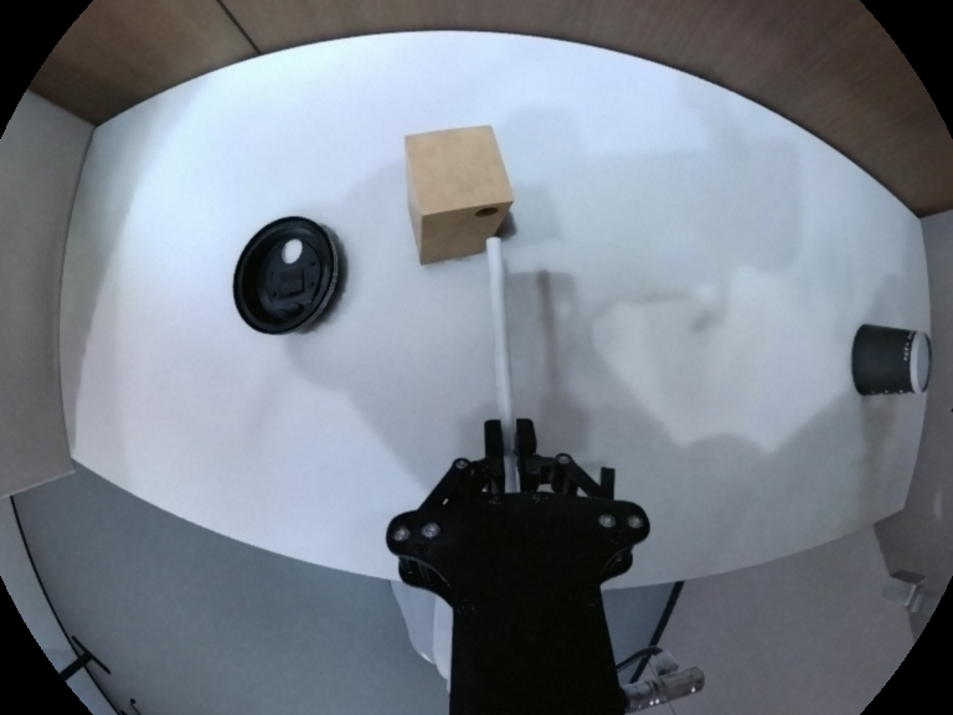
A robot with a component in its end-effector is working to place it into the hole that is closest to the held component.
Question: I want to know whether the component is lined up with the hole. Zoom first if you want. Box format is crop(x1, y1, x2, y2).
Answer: crop(420, 170, 550, 300)
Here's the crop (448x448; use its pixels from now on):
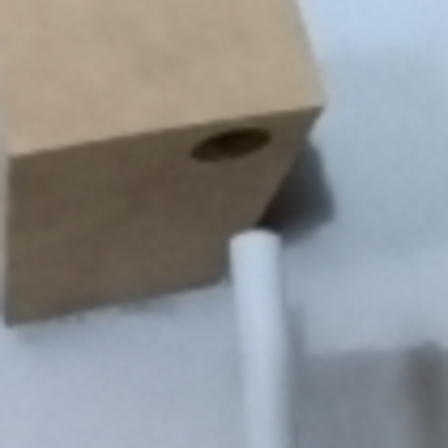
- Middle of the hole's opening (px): (231, 145)
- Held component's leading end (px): (255, 241)
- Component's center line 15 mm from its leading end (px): (262, 336)
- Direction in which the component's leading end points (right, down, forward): [-0.06, -1.00, 0.04]
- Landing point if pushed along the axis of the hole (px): (233, 160)

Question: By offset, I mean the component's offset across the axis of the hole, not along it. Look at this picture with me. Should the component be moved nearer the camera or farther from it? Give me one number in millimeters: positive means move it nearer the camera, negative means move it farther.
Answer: +6.5 mm
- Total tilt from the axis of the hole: 11.0°
